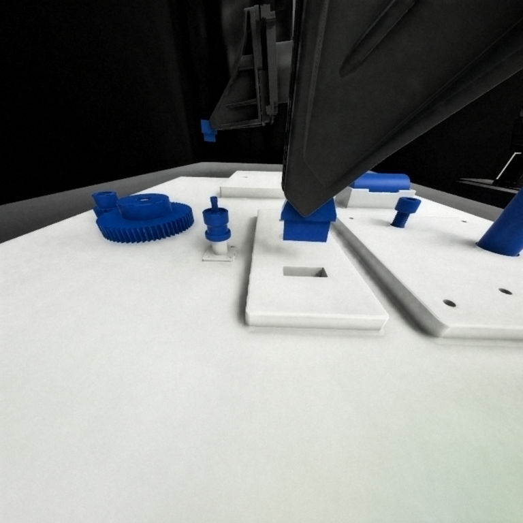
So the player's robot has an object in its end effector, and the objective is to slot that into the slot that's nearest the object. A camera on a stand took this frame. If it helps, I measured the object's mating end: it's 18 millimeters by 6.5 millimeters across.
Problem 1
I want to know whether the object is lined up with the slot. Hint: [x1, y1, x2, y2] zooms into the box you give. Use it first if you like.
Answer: [240, 200, 340, 300]
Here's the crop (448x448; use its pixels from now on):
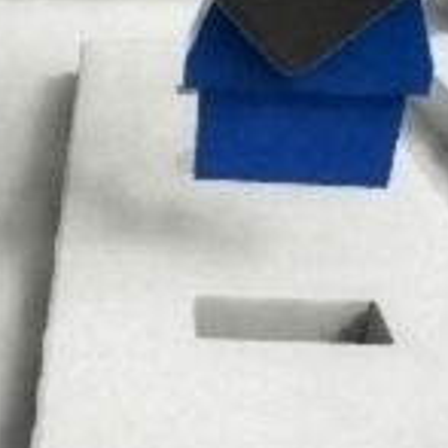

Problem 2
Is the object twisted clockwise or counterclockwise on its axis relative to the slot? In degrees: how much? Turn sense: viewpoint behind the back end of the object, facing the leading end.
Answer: clockwise, 6.9°

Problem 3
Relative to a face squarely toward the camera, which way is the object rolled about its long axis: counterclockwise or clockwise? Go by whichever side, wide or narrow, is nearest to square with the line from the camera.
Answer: counterclockwise

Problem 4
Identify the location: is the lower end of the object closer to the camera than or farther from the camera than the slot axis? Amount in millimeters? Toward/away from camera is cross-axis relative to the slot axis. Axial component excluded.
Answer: farther, 5.2 mm

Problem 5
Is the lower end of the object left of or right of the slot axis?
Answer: left

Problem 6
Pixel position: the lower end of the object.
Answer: (287, 168)

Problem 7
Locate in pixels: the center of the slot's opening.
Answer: (288, 317)

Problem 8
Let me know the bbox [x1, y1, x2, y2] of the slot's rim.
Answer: [189, 293, 395, 344]

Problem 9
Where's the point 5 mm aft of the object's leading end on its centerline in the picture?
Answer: (293, 120)

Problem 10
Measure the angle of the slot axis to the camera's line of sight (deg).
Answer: 54.5°

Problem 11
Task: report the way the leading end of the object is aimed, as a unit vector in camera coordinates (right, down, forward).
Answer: [0.02, 0.83, 0.56]

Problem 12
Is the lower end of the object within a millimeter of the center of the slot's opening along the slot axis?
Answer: no

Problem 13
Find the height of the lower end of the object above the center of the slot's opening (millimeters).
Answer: 13.8 mm

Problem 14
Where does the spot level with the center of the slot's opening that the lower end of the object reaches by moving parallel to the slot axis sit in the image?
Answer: (266, 284)

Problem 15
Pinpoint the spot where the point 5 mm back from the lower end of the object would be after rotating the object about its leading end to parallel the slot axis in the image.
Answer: (295, 120)
